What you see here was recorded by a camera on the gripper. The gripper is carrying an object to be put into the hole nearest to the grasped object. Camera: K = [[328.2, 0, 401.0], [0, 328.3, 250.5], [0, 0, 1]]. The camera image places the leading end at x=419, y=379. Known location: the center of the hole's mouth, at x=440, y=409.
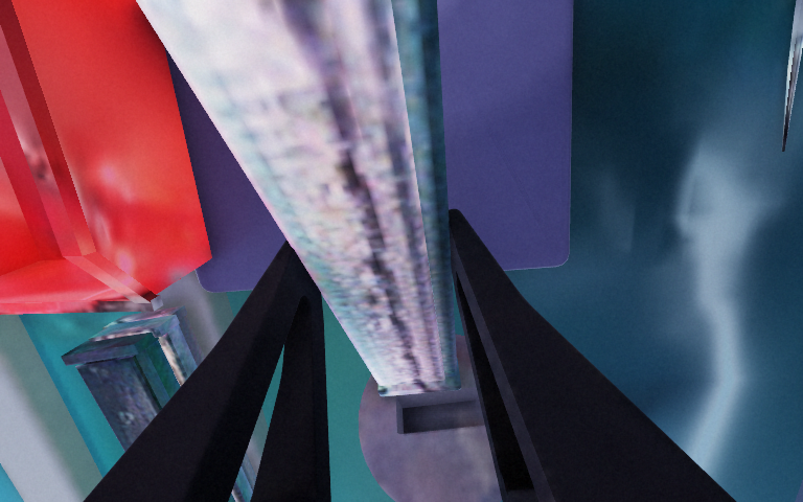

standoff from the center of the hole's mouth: 1.2 mm
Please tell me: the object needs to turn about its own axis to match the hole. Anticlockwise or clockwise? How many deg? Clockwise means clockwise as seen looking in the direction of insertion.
1 degree anticlockwise
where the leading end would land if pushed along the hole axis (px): x=419, y=380
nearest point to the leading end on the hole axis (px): x=440, y=409
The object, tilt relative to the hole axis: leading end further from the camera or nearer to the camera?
further
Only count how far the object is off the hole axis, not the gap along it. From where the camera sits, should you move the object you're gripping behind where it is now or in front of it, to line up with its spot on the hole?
In front
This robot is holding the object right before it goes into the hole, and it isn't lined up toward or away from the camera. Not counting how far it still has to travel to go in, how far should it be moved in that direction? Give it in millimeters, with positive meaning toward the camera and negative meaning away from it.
+16.5 mm
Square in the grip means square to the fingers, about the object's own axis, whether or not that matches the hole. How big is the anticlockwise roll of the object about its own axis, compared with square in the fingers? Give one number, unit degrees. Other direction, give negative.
-2
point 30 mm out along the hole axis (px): x=433, y=386
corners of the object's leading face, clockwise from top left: x=380, y=368, x=457, y=361, x=461, y=390, x=380, y=397
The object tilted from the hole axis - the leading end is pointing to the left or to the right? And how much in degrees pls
1 degree left
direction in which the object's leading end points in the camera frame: [0.15, 0.63, 0.76]
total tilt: 3 degrees
